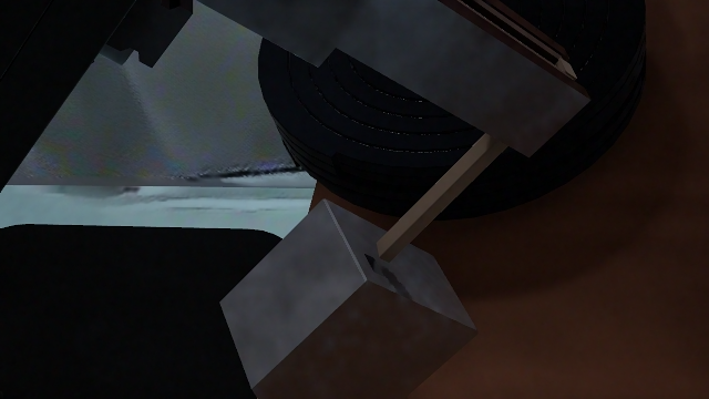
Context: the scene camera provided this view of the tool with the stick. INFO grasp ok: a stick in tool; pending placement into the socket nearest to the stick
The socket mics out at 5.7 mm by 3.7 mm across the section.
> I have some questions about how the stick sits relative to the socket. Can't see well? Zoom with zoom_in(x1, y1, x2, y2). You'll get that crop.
zoom_in(350, 150, 490, 290)
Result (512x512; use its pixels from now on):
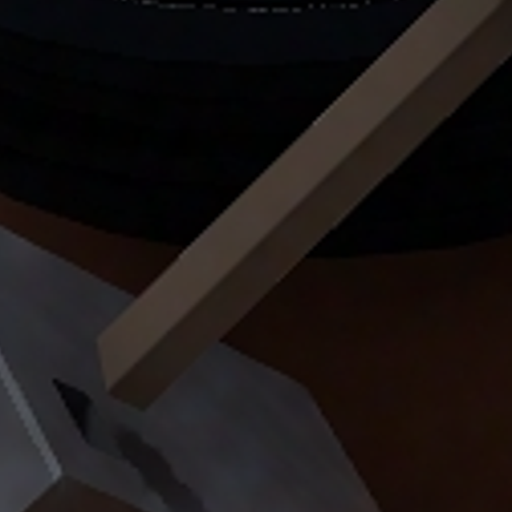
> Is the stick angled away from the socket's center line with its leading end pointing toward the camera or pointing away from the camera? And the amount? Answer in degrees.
away, 11.4°
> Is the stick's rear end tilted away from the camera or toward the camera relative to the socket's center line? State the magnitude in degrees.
toward, 11.4°
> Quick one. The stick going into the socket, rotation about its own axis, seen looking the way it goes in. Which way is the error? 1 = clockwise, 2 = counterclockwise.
1
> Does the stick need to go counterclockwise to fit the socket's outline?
Yes
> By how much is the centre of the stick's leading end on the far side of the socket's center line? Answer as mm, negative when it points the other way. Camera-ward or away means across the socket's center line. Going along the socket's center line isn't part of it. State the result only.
3.6
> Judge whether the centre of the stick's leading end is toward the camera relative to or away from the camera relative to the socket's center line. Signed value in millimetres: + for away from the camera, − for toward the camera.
3.6
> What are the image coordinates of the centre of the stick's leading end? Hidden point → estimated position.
(121, 374)
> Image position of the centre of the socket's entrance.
(88, 420)
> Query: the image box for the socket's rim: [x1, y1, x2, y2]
[50, 376, 126, 464]
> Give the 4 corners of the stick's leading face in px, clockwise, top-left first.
(95, 336), (135, 354), (147, 413), (107, 395)
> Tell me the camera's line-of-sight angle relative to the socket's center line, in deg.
71.1°
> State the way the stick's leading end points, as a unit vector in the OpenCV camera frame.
[-0.60, 0.64, 0.47]
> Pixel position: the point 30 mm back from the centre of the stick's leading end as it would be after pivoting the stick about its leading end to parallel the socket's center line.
(489, 28)
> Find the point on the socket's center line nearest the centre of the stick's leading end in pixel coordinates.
(114, 395)
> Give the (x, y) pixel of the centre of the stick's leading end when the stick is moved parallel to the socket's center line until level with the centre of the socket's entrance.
(95, 399)
